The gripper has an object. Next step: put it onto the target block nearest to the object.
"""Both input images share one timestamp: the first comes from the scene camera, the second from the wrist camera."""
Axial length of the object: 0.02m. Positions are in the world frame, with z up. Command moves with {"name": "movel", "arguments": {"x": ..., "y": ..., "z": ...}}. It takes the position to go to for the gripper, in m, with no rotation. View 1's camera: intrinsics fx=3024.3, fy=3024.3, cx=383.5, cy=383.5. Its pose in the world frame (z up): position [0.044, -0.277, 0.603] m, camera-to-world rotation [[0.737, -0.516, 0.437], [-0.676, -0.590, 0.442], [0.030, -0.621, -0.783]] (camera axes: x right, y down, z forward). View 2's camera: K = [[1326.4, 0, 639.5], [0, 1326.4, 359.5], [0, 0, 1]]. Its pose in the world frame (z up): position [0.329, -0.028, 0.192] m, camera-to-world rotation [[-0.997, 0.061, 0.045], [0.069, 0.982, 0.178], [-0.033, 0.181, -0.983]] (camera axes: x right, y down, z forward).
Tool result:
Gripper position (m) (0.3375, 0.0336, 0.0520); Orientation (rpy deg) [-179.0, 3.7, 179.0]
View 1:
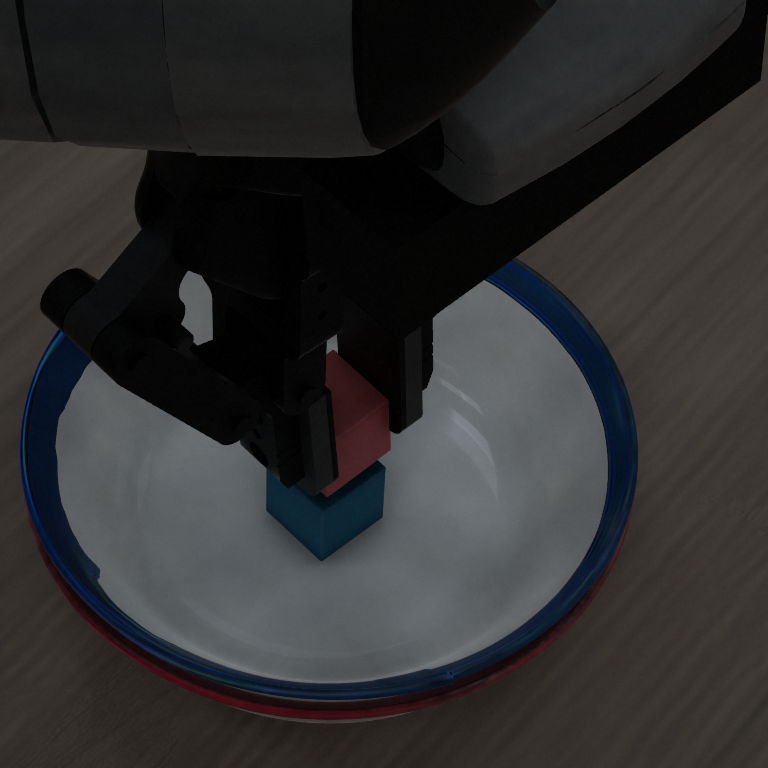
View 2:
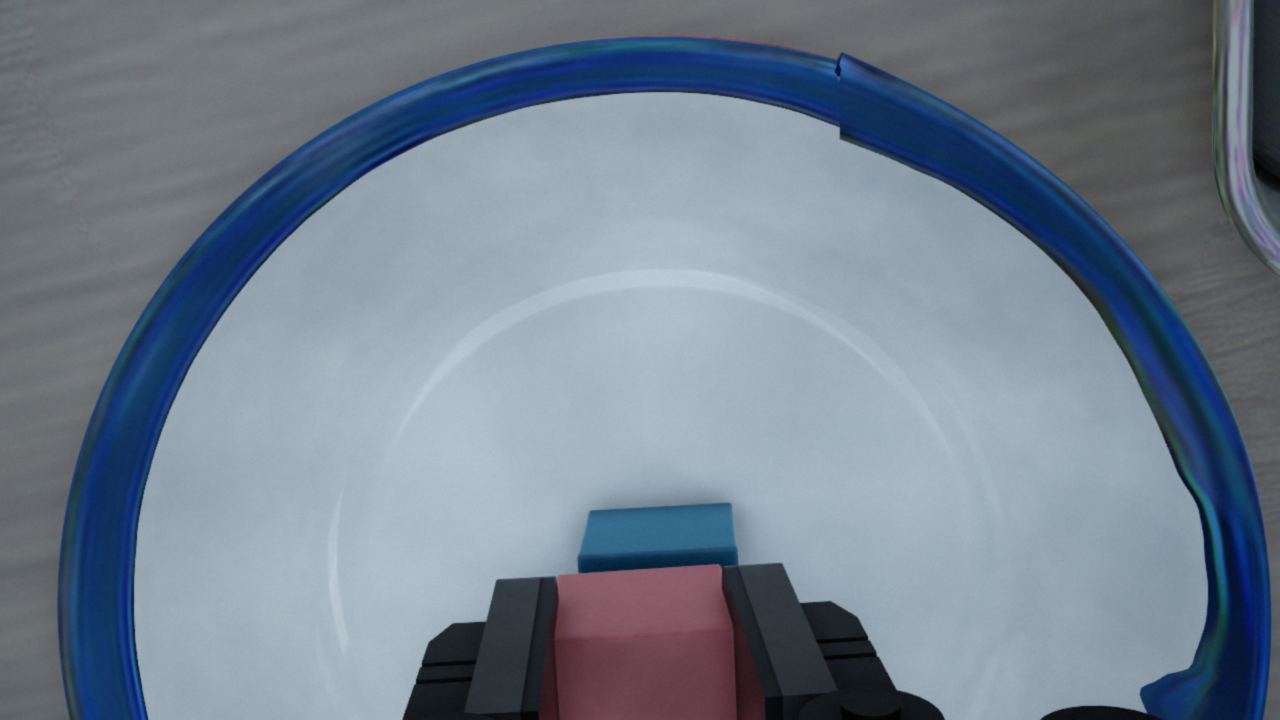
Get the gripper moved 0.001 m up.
{"name": "movel", "arguments": {"x": 0.3375, "y": 0.0336, "z": 0.0530}}
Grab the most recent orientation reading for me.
[-179.0, 3.7, 179.0]
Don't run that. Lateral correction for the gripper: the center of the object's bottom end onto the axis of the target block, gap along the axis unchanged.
{"name": "movel", "arguments": {"x": 0.3352, "y": 0.0329, "z": 0.0520}}
